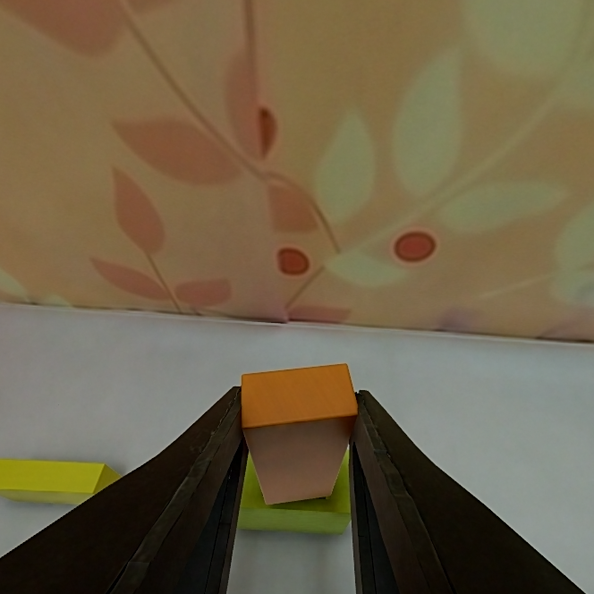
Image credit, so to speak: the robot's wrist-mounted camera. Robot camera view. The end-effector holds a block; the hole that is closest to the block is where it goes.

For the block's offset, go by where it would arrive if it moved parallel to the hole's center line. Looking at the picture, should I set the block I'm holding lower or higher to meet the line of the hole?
higher
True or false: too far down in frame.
True
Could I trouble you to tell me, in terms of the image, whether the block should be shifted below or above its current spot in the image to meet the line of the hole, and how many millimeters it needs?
Above, 2.8 mm
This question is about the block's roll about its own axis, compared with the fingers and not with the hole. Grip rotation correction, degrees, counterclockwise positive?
-10°
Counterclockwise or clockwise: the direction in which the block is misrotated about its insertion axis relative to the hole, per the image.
counterclockwise
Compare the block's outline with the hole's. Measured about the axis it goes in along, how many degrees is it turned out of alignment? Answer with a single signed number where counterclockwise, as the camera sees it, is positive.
+10 degrees
